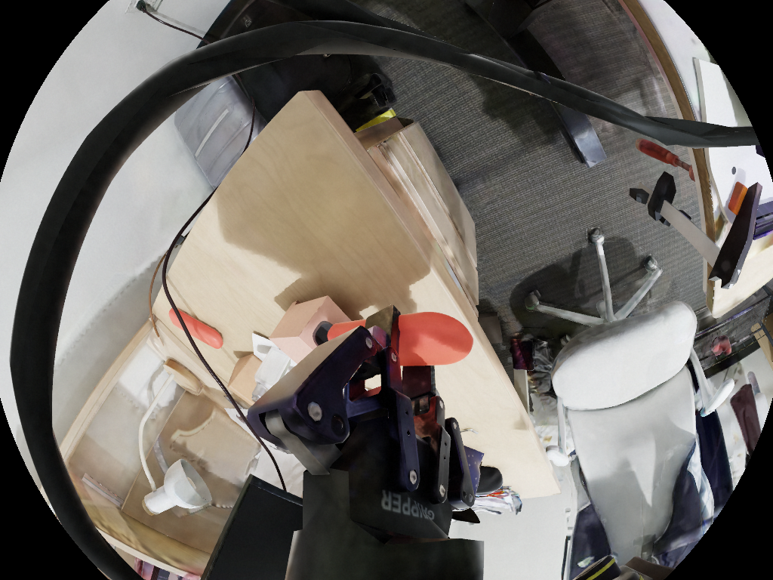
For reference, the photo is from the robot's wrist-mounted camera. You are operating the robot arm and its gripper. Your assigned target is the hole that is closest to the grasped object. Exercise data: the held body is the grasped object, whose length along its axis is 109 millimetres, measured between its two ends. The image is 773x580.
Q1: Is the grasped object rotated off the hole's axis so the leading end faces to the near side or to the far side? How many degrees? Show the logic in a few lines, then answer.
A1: If it were straight, the grasped object would be seen about 37° from end-on
It's seen about 36° from end-on
Its tail end leans 37 - 36 = 1° to the near side, so its leading end points to the far side
Answer: far side, 1 deg

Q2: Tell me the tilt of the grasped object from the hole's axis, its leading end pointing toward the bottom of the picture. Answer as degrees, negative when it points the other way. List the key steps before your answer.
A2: Leading end at [346, 344]
50 mm back along its center line: [391, 342]
If it were straight, that would be at [391, 343]
The difference has a component of 0.4 px toward the top of the picture
At about 1.49 px/mm, that's 0.4 / 1.49 = 0.3 mm
Its tail end leans asin(0.3 / 50) = 0° that way
Answer: 0

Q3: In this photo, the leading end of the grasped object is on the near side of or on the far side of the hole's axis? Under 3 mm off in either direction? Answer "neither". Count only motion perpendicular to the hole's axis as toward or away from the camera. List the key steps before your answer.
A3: Leading end at [346, 344], hole at [336, 345]
Gap along the axis ≈ 12.6 mm
Pushed straight in, it lands at [337, 345]
Its miss has a component of 1.8 px to the far side
Scale that way ≈ 0.98 px/mm
Offset = 1.8 / 0.98 = 1.8 mm
Answer: neither
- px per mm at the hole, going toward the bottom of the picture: 1.2
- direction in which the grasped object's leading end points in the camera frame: [-0.70, 0.17, 0.69]
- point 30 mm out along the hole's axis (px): [358, 345]
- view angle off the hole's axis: 35 deg
